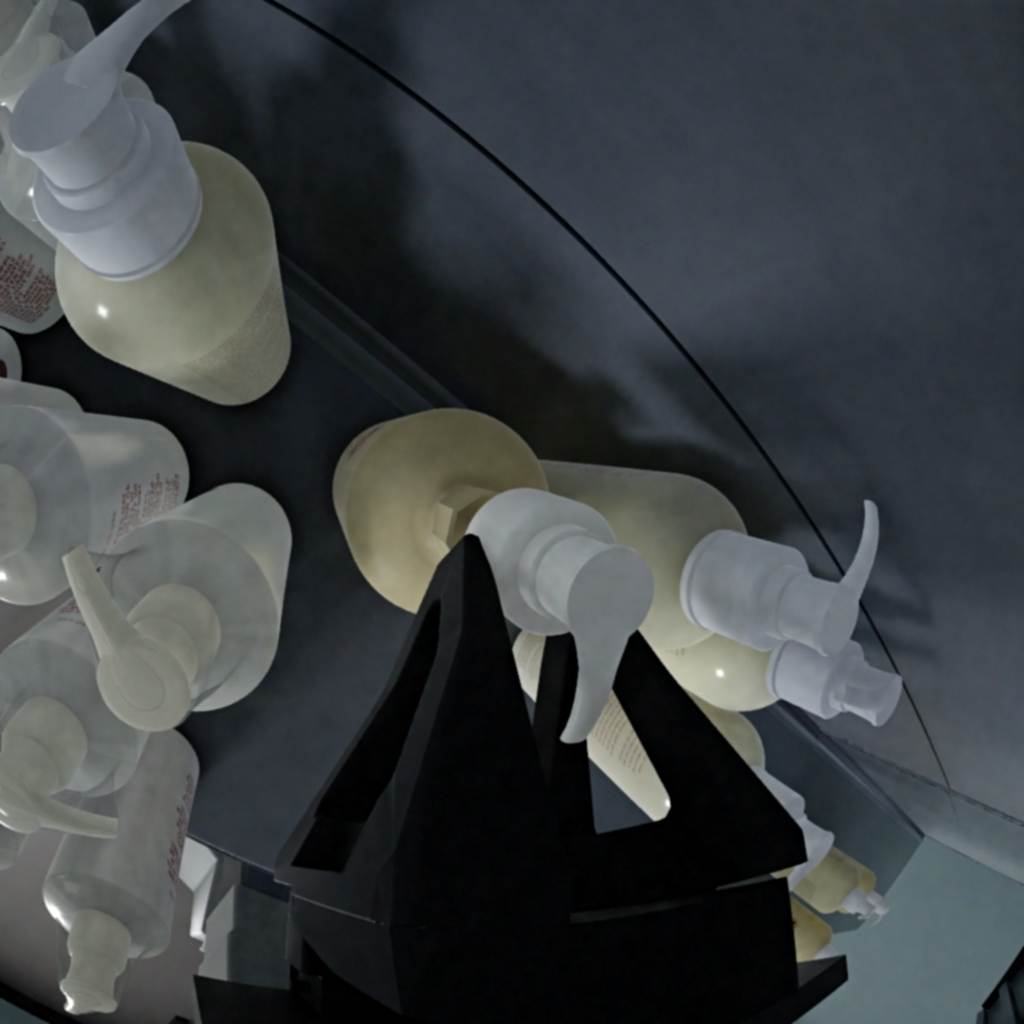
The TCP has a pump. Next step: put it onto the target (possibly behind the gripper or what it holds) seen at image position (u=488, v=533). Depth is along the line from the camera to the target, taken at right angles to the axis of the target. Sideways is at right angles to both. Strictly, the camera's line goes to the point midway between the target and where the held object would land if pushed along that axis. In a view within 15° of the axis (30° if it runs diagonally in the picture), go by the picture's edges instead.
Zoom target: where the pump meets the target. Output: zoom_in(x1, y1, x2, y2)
zoom_in(400, 410, 680, 690)
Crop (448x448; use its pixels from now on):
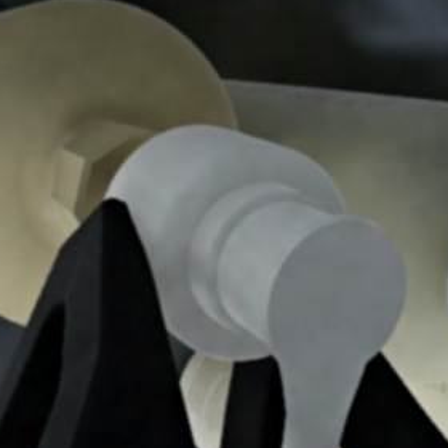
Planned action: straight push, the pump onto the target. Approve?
No. Shift the pump 1.8 mm nearer to the camera. Then guide it straight on.
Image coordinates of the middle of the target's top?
(141, 197)
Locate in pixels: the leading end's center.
(195, 223)
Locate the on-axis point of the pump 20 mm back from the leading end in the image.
(256, 256)
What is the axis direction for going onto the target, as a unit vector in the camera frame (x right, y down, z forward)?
[-0.38, -0.13, 0.92]
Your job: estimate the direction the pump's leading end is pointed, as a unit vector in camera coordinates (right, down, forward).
[-0.37, -0.14, 0.92]
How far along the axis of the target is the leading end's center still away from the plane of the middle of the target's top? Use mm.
19.2 mm
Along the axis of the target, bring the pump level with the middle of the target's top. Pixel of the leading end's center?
(150, 201)
